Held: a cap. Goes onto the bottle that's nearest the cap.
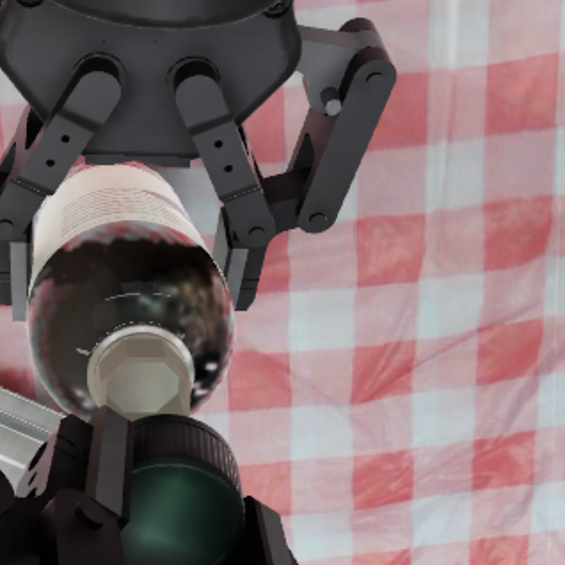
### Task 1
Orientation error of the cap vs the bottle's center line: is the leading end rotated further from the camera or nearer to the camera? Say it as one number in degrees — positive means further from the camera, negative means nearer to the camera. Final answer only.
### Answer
-1
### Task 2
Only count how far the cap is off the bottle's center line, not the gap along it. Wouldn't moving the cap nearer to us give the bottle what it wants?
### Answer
No
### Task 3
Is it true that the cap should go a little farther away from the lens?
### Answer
Yes
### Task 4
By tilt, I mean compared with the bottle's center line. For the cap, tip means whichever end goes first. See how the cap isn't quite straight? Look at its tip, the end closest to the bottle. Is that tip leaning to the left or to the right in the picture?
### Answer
Right
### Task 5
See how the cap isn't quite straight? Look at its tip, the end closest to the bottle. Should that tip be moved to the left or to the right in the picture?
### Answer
Left
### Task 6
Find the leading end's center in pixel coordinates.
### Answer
(166, 477)
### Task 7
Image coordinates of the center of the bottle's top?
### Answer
(145, 399)
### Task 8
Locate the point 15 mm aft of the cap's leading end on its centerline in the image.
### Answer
(167, 517)
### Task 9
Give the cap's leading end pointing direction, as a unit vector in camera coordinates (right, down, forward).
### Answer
[0.04, -0.41, 0.91]
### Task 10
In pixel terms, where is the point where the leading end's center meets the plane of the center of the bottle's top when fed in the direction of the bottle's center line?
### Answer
(147, 391)
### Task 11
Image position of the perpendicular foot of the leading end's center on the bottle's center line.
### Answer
(163, 485)
